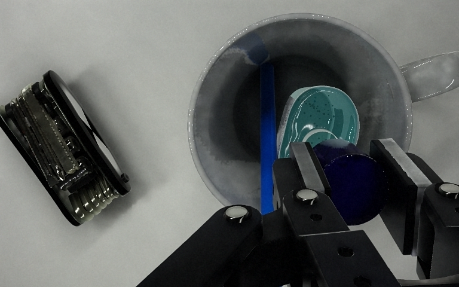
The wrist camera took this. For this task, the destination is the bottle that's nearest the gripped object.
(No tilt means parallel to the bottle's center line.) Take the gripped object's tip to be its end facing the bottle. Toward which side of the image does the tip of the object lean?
Left
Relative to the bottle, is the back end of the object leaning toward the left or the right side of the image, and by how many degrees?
Toward the right side, 6 degrees
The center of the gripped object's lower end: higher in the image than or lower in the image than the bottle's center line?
Lower
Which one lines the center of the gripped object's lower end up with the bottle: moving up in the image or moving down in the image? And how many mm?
4.5 mm up
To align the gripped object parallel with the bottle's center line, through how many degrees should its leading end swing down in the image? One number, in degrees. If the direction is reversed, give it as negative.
+5
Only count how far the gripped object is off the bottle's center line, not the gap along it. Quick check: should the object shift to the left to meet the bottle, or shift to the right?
It should shift to the left.
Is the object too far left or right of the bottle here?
right
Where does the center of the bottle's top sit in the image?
(318,147)
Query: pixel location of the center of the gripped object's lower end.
(333,168)
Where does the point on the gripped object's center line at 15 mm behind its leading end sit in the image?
(343,180)
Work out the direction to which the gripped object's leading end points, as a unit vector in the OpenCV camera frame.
[0.00, -0.21, 0.98]
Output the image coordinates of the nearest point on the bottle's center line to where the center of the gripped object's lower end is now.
(325,156)
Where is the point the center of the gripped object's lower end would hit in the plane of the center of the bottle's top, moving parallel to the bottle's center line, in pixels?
(326,158)
